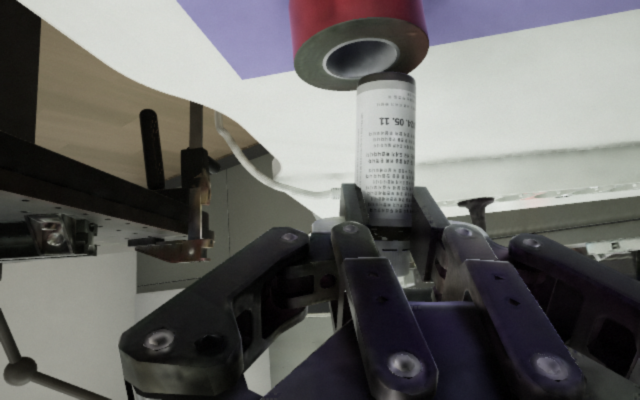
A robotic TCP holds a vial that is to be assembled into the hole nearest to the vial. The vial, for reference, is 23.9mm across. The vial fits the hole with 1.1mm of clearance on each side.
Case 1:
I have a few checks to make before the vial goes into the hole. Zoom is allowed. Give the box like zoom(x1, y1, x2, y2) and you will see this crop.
zoom(190, 0, 560, 370)
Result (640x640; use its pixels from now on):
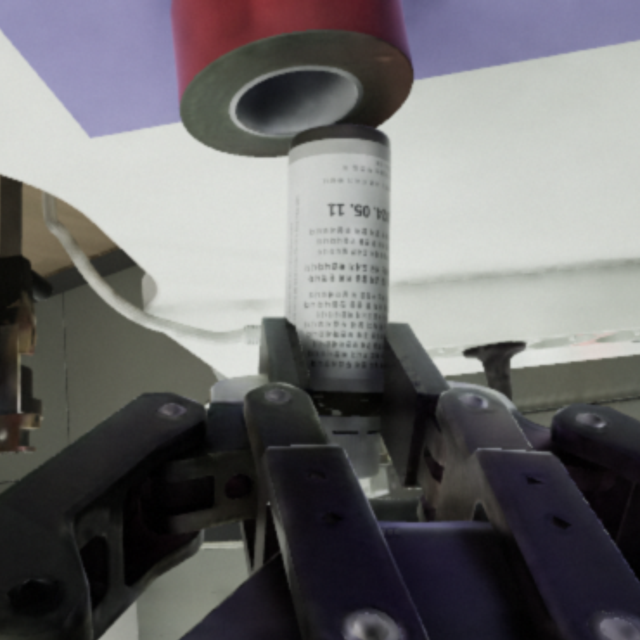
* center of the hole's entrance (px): (295,105)
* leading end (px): (339,139)
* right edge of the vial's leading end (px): (390,137)
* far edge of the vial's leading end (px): (341,154)
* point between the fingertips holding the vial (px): (330,359)
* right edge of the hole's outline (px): (356,94)
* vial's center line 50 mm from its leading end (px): (334,351)
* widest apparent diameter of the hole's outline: 122 px
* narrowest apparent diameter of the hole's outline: 61 px
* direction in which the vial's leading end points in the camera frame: [0.03, -1.00, 0.04]
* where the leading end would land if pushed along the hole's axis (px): (337,122)
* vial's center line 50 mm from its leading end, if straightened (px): (366,347)
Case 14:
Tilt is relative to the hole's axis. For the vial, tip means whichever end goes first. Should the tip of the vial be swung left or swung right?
It should be swung left.
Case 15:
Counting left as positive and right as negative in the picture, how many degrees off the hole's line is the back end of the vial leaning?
8°
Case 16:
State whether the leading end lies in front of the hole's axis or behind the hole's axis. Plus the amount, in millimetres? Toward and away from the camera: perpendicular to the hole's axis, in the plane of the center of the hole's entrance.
behind, 11.4 mm
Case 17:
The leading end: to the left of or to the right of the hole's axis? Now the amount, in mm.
right, 8.8 mm
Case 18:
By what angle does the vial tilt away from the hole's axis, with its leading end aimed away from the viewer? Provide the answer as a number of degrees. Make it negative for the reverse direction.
-8
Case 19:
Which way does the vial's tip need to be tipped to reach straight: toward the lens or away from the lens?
Away from the lens, by 8°.
